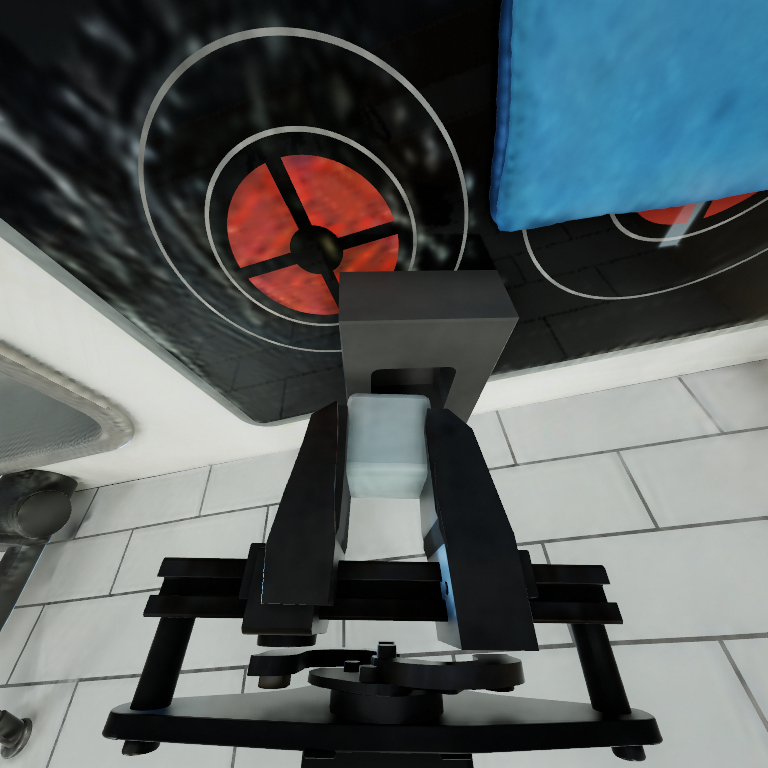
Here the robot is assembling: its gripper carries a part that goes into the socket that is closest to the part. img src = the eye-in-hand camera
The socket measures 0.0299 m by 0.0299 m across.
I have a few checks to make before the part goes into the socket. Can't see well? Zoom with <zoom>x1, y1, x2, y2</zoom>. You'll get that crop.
<zoom>230, 280, 490, 540</zoom>
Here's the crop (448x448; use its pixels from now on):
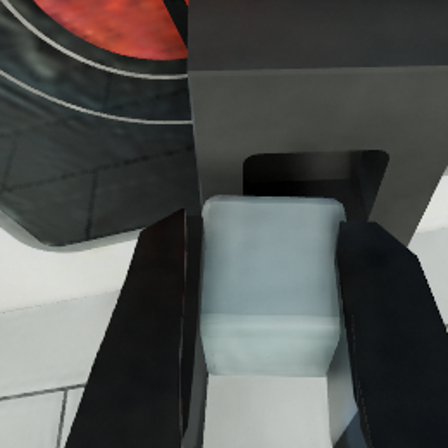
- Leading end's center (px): [271, 227]
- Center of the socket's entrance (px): [310, 194]
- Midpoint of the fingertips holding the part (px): [272, 248]
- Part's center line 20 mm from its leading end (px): [271, 330]
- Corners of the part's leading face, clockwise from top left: [204, 190], [344, 193], [327, 259], [211, 256]
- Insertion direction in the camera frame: [-0.07, -0.80, 0.59]
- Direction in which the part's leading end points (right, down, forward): [0.01, -0.81, 0.58]
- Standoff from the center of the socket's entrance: 14 mm
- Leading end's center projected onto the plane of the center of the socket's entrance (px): [266, 170]

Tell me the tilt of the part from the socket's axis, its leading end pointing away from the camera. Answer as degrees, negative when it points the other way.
0.0

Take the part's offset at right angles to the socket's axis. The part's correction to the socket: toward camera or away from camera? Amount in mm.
Away from camera, 11 mm.

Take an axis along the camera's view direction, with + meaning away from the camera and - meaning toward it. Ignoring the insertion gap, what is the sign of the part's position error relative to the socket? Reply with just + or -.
-
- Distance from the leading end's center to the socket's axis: 14 mm
